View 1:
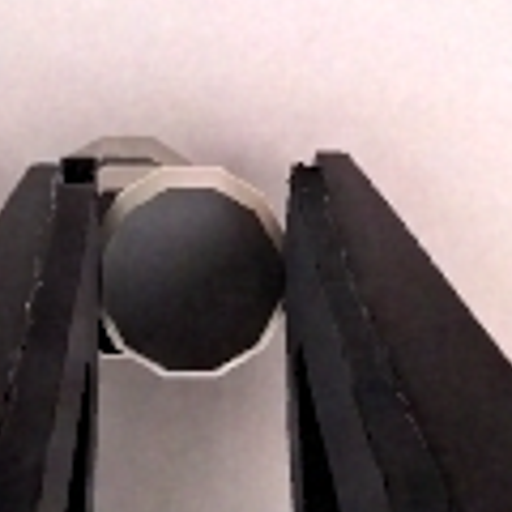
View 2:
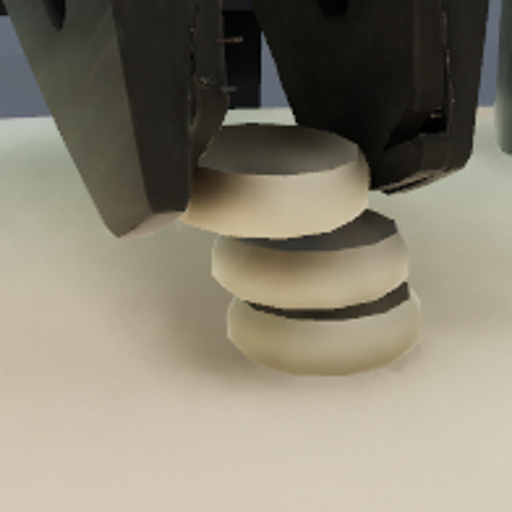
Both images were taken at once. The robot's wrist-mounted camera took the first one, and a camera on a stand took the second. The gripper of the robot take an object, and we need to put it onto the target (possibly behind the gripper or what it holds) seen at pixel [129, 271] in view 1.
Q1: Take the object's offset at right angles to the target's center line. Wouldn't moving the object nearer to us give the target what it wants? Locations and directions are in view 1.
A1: No
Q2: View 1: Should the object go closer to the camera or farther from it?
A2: Farther
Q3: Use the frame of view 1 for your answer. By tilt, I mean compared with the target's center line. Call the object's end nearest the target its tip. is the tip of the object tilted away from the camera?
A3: yes
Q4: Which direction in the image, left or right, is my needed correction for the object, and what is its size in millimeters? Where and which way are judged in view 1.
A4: Left, 5.0 mm
